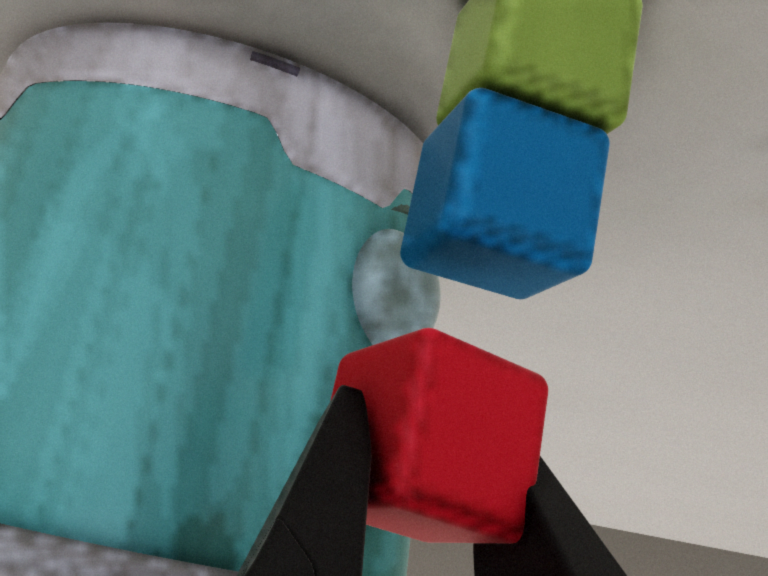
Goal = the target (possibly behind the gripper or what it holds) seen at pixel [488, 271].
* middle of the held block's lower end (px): x=443, y=362
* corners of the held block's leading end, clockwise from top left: x=338, y=350, x=428, y=319, x=555, y=375, x=454, y=396
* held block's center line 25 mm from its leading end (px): x=414, y=519
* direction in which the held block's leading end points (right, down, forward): [0.20, -0.90, 0.38]
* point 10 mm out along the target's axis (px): x=478, y=327
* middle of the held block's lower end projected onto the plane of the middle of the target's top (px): x=463, y=257
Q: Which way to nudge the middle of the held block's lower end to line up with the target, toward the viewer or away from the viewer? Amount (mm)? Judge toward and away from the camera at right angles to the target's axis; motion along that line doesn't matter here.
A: away, 4.9 mm
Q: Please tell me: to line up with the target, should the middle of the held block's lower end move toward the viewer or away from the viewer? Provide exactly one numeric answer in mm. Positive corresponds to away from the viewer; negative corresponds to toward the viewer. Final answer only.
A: 4.9
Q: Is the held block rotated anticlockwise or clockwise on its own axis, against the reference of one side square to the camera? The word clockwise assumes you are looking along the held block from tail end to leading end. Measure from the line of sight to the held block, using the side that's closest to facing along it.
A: clockwise
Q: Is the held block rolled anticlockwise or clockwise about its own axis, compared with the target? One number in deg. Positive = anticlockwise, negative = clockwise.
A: -14
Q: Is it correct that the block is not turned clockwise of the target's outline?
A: No
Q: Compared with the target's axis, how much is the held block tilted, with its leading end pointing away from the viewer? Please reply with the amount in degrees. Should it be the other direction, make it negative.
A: 7
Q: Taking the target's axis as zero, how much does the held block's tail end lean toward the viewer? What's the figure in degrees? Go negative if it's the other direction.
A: 7
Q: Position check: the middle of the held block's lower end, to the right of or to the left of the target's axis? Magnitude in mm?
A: left, 4.7 mm
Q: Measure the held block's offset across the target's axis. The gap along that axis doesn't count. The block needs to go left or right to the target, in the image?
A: Right
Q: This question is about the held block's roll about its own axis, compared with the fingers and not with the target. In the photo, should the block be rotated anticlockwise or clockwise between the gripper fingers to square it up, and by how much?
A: It should be rotated 13° anticlockwise between the fingers.
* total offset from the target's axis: 6.8 mm
